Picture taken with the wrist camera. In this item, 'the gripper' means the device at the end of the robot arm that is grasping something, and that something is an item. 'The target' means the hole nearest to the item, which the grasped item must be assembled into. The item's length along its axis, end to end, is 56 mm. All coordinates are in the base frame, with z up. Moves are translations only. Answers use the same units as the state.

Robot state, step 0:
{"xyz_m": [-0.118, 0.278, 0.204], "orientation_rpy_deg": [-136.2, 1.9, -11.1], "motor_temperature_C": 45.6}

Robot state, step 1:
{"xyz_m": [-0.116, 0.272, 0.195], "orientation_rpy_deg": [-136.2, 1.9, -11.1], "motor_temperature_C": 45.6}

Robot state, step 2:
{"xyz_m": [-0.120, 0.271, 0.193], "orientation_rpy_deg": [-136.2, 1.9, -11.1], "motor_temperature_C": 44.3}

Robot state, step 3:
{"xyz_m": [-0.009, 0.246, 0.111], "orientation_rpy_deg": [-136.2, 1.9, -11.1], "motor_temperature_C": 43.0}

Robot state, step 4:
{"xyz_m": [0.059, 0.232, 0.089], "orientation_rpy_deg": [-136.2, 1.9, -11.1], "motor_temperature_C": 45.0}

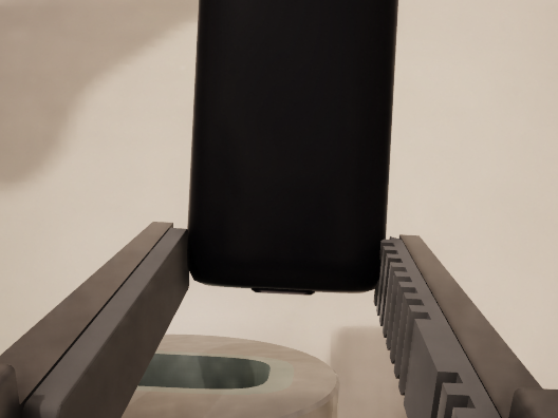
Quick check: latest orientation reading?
[-136.2, 1.9, -11.1]
